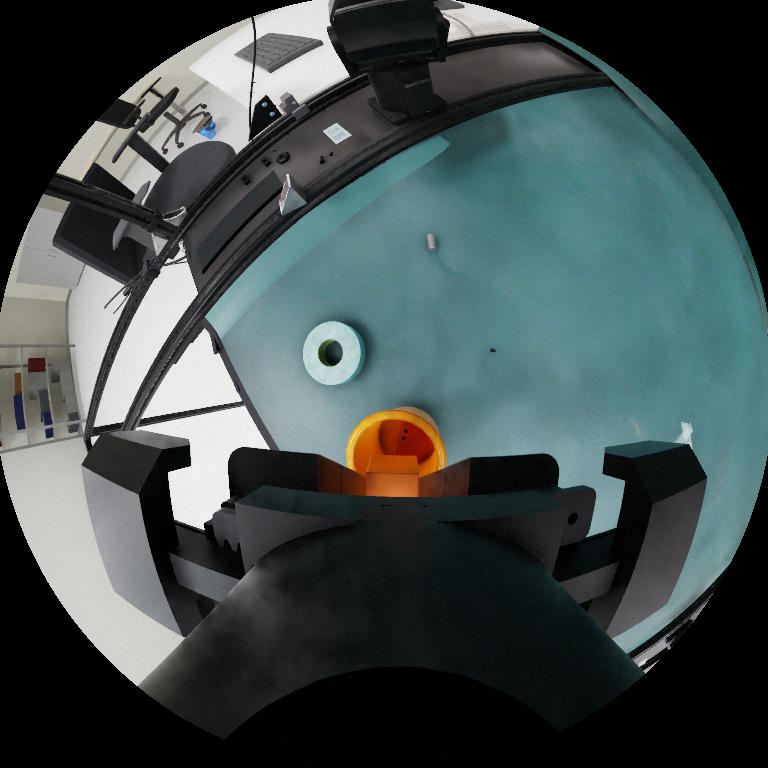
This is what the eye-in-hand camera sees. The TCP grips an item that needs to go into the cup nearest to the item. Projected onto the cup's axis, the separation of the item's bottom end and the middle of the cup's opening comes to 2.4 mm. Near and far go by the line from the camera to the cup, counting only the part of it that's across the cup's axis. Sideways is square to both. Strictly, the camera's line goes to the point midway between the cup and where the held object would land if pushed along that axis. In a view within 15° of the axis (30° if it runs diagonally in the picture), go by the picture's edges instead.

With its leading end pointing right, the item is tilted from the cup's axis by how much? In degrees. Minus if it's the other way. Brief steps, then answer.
Leading end at [393, 475]
20 mm back along its center line: [392, 491]
If it were straight, that would be at [385, 489]
The difference has a component of 6.4 px right
At about 1.96 px/mm, that's 6.4 / 1.96 = 3.3 mm
Its rear end leans asin(3.3 / 20) = 9° that way, so its leading end points left
Answer: -9
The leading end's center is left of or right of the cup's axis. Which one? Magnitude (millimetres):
right, 3.4 mm
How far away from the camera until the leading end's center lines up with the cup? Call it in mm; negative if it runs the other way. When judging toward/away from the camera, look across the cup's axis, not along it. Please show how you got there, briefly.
Leading end at [393, 475], cup at [394, 461]
Gap along the axis ≈ 2.4 mm
Pushed straight in, it lands at [394, 473]
Its miss has a component of 10.8 px away from the camera
Scale that way ≈ 1.56 px/mm
Offset = 10.8 / 1.56 = 6.9 mm
Answer: -6.9
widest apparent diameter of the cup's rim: 87 px
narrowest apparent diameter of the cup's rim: 80 px
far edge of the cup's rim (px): [376, 494]
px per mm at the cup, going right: 1.7
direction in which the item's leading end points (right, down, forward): [0.06, -0.09, 0.99]
